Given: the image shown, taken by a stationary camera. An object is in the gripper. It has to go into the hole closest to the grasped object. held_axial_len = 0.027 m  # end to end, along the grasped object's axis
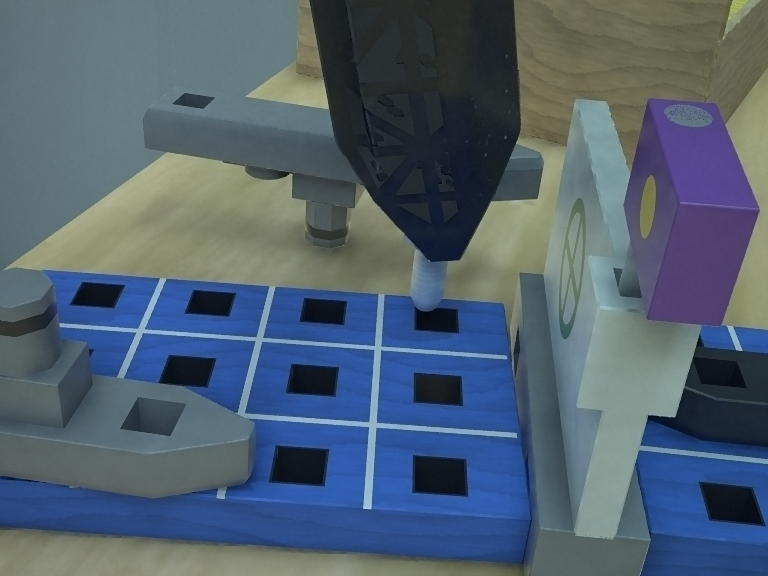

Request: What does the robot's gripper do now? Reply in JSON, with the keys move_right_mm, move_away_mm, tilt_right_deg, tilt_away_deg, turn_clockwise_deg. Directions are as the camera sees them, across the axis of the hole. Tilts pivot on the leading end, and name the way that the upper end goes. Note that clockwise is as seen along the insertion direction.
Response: {"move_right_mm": 2.5, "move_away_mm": 0.3, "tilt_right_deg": -1, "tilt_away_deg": 4, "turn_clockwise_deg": 0}
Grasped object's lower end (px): [425, 305]
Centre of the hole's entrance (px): [436, 319]
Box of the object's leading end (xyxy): [411, 297, 438, 314]
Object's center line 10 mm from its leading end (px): [430, 263]
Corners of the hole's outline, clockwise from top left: [416, 307], [456, 310], [457, 332], [416, 329]
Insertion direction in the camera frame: [-0.07, 0.85, 0.53]
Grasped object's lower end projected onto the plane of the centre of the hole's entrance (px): [423, 318]
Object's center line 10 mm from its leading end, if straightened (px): [429, 261]
